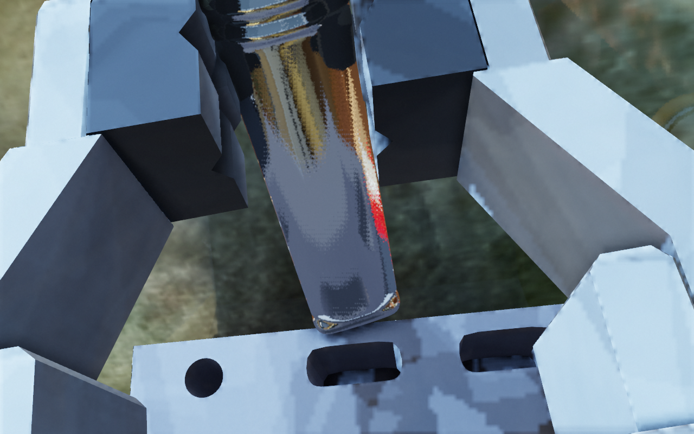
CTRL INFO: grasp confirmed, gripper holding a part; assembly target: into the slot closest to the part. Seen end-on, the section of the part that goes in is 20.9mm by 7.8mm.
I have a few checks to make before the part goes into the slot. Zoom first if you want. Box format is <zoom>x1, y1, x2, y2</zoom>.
<zoom>220, 174, 480, 434</zoom>
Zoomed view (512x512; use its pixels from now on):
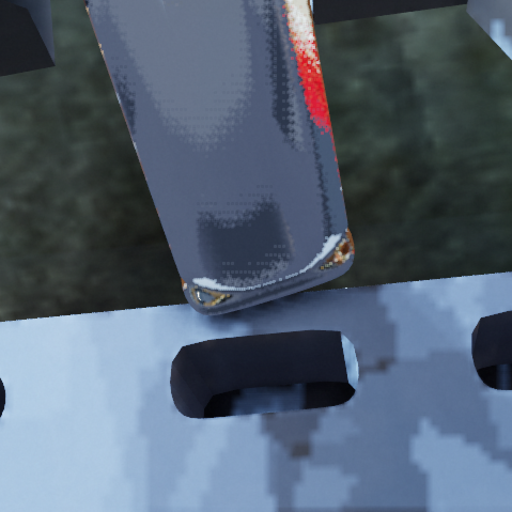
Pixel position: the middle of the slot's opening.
(263, 373)
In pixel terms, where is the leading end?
(270, 271)
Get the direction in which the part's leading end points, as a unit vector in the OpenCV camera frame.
[0.09, 0.43, 0.90]
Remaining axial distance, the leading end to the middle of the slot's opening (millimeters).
Can't tell exactly when looking along the axis: probably 0 to 8 mm. A look from the side would settle it.
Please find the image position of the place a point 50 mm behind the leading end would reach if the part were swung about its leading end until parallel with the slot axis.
(218, 101)
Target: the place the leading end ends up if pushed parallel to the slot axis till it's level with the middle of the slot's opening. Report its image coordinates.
(271, 276)
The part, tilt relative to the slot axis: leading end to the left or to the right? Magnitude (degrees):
left, 1 degree
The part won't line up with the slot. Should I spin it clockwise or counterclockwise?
Spin it 12° clockwise.
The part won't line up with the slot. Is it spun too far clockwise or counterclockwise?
It's spun 12° too far counterclockwise.
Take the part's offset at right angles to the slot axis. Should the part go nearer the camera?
Yes
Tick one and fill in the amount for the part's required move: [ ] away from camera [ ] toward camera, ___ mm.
Toward camera, 10.8 mm
